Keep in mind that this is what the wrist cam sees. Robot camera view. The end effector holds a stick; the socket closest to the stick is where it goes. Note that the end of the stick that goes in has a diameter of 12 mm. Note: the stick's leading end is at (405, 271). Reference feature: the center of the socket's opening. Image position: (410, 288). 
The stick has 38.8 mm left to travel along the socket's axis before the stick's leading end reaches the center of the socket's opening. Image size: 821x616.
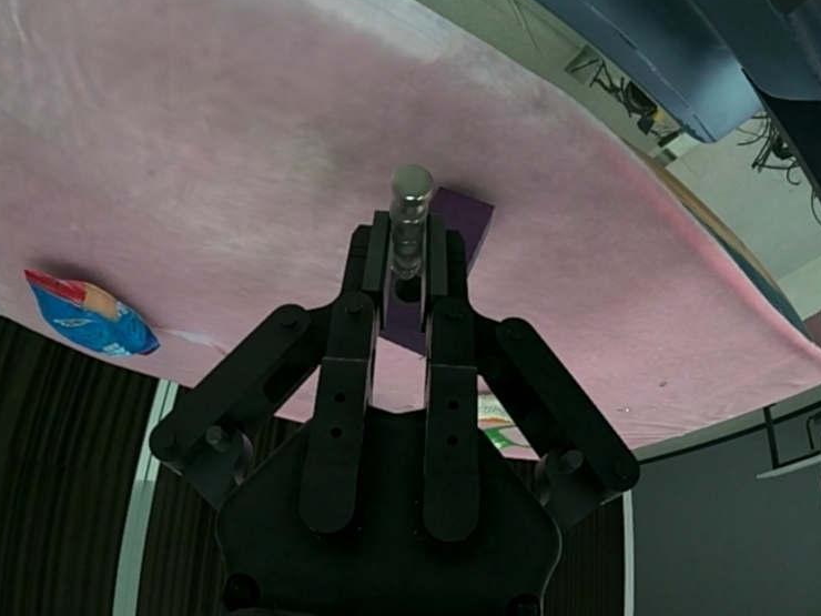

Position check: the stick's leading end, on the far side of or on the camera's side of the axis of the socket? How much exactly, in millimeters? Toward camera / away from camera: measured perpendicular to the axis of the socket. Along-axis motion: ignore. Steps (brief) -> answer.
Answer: Leading end at (405, 271), socket at (410, 288)
Gap along the axis ≈ 38.8 mm
Pushed straight in, it lands at (403, 312)
Its miss has a component of 24.1 px towards the camera
Scale that way ≈ 1.67 px/mm
Offset = 24.1 / 1.67 = 14.4 mm
=> Camera's side, 14.4 mm
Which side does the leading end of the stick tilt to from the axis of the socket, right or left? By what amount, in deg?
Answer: 0°
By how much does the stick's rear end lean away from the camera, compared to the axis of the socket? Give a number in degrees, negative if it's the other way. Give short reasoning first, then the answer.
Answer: If it were straight, the stick would be seen about 33° from end-on
It's seen about 17° from end-on
Its rear end leans 33 - 17 = 16° towards the camera, so its leading end points away from the camera
=> -16
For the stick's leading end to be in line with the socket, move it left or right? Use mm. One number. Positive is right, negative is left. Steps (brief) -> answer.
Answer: Leading end at (405, 271), socket at (410, 288)
Gap along the axis ≈ 38.8 mm
Pushed straight in, it lands at (403, 312)
Its miss has a component of 5.5 px left
Scale that way ≈ 1.92 px/mm
Offset = 5.5 / 1.92 = 2.9 mm
=> 2.9
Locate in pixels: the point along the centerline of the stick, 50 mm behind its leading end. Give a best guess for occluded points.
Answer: (406, 228)
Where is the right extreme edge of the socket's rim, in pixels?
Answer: (427, 289)
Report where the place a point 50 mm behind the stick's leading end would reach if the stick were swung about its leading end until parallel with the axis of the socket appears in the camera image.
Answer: (409, 194)
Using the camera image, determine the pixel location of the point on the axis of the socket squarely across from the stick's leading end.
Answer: (413, 245)
